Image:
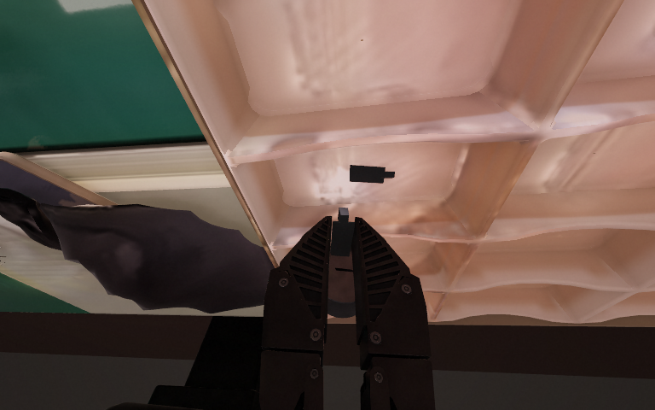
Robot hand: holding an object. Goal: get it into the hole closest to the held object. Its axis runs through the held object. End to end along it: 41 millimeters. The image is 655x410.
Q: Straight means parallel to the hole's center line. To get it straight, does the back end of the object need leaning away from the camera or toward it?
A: Toward the camera

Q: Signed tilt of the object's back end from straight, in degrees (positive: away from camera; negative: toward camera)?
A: +11°

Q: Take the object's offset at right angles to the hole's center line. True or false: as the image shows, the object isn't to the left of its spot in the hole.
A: False

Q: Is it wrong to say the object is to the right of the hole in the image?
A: Yes

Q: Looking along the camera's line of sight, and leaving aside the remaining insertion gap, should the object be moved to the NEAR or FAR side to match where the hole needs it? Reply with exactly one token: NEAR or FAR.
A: FAR
